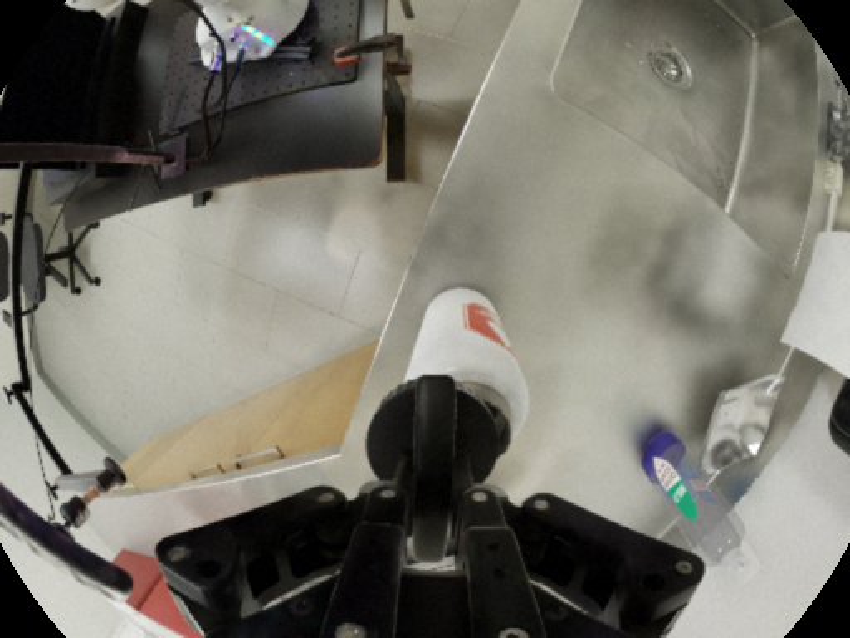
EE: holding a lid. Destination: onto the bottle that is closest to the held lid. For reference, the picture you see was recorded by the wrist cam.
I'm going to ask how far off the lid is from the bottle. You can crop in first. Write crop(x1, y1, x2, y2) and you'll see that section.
crop(280, 340, 560, 620)
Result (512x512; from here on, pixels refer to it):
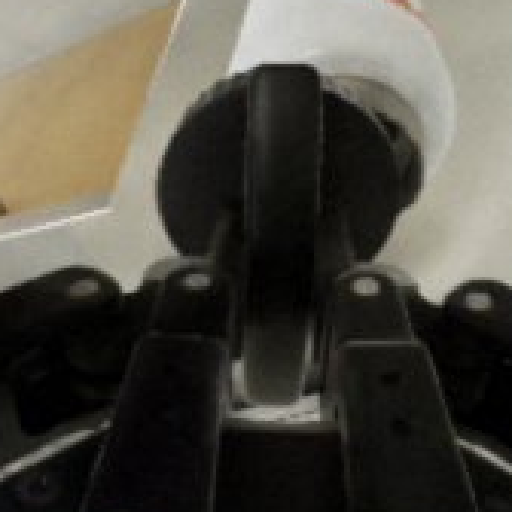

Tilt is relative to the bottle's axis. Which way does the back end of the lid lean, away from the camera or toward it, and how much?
Toward the camera, 15 degrees.

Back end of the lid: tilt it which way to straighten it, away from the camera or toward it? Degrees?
Away from the camera, 15°

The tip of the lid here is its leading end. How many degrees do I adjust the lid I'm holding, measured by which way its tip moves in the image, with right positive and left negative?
4°

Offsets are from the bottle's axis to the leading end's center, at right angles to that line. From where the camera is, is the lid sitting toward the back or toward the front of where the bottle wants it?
front

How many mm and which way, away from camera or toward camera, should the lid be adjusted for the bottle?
8.9 mm away from the camera.

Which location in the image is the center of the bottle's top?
(339, 178)

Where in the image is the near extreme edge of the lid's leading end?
(278, 64)

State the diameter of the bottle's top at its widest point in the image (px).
175 px

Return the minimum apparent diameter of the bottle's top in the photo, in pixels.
136 px

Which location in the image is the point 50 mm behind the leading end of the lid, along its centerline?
(279, 252)

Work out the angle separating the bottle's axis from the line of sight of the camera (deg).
37°

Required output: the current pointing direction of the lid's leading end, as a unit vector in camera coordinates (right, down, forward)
[0.01, -0.03, 1.00]

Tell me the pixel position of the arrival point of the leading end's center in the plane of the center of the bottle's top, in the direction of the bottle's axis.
(280, 154)

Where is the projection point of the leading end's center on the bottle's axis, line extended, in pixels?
(340, 197)

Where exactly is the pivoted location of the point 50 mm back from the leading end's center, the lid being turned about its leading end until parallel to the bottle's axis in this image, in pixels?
(263, 292)
